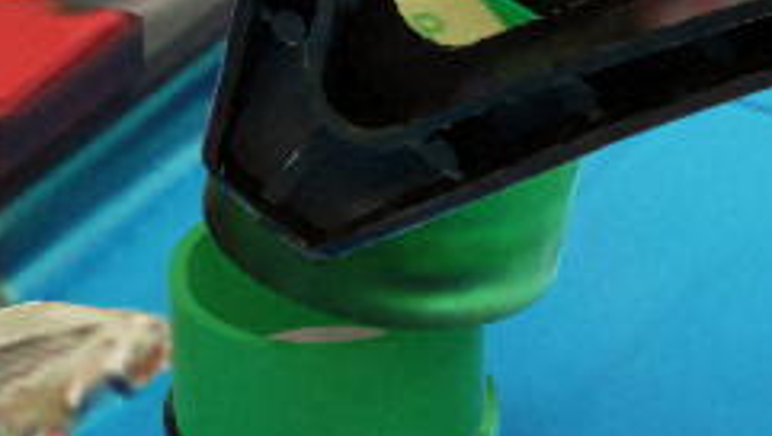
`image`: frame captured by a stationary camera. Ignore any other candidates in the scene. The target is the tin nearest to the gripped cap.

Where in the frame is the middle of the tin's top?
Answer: [324, 266]
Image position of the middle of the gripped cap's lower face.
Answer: [381, 228]
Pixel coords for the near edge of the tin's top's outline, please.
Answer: [327, 352]
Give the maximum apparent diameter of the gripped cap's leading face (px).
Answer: 362
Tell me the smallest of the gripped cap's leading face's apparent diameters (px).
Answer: 188
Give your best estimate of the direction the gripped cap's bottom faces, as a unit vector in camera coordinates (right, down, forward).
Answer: [-0.16, 0.80, 0.58]
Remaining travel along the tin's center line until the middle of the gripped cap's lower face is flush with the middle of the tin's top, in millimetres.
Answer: 4.8 mm
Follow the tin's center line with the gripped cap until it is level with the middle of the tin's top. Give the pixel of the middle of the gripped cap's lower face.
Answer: [382, 278]
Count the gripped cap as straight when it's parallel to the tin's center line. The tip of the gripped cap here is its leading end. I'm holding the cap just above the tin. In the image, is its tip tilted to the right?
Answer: No
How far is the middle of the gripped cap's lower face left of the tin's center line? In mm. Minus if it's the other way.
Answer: -4.7
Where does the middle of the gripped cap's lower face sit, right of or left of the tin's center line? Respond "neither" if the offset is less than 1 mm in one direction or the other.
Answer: Right
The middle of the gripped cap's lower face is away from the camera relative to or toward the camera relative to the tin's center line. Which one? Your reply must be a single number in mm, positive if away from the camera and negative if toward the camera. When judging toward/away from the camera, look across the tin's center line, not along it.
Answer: -2.2
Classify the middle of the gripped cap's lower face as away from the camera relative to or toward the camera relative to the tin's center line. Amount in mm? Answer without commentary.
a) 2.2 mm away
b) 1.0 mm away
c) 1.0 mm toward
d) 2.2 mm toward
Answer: d
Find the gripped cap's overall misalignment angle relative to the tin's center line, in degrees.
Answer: 12
